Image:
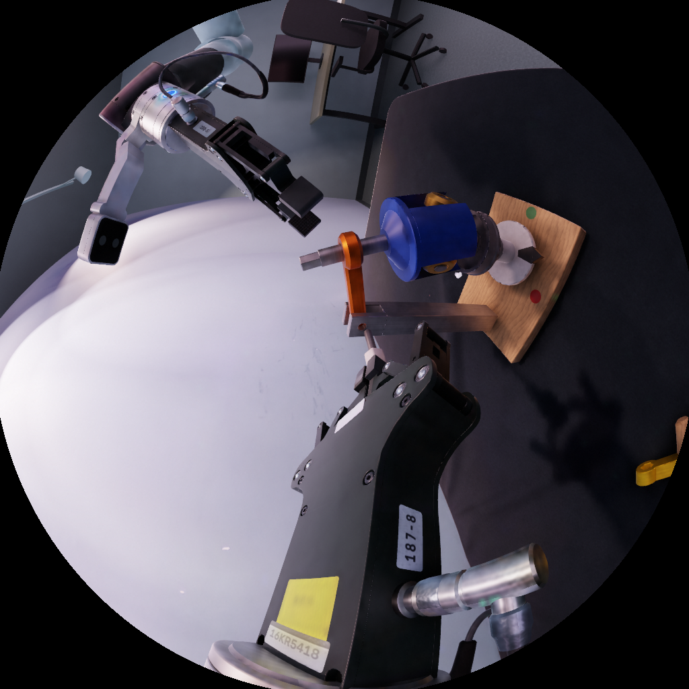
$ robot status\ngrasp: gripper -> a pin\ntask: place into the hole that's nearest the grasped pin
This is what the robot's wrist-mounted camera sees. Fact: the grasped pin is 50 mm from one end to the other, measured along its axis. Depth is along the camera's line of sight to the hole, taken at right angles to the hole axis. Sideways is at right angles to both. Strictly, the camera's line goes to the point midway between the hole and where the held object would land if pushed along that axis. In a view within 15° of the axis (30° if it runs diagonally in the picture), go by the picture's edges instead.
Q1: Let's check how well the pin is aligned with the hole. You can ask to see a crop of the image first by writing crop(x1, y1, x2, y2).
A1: crop(320, 300, 420, 400)
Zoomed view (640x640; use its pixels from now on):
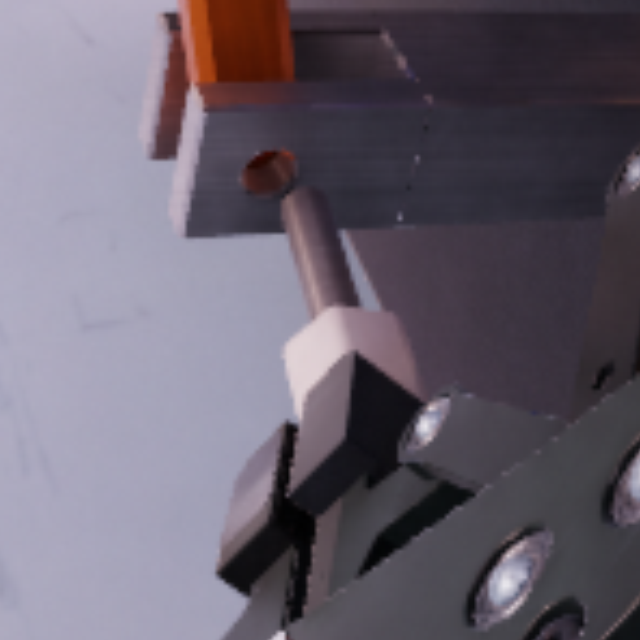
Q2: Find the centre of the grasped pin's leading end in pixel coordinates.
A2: [303, 203]
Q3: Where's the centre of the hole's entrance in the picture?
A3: [268, 173]
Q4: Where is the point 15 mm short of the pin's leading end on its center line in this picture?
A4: [325, 277]
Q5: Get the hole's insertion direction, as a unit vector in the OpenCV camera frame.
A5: [-0.23, -0.66, 0.72]
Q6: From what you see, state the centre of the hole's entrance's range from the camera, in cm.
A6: 19.0 cm
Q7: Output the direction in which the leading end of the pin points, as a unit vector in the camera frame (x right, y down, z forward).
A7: [-0.09, -0.60, 0.79]
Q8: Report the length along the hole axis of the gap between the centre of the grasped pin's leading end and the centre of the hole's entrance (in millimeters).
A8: 4
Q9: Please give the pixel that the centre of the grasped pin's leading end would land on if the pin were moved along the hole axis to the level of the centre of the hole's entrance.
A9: [293, 182]
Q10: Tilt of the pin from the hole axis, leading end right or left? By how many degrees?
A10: 5.8° right
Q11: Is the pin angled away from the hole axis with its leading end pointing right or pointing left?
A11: right
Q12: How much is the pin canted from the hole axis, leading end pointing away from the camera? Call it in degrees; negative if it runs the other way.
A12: 8.2
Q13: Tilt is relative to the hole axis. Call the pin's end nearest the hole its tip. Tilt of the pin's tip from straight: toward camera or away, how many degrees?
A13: Away, 8.2°
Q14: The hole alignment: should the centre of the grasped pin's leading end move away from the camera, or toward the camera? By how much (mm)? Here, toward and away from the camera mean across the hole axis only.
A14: 3 mm toward
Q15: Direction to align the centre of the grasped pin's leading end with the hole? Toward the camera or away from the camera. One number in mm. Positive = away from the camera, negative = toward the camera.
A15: -3
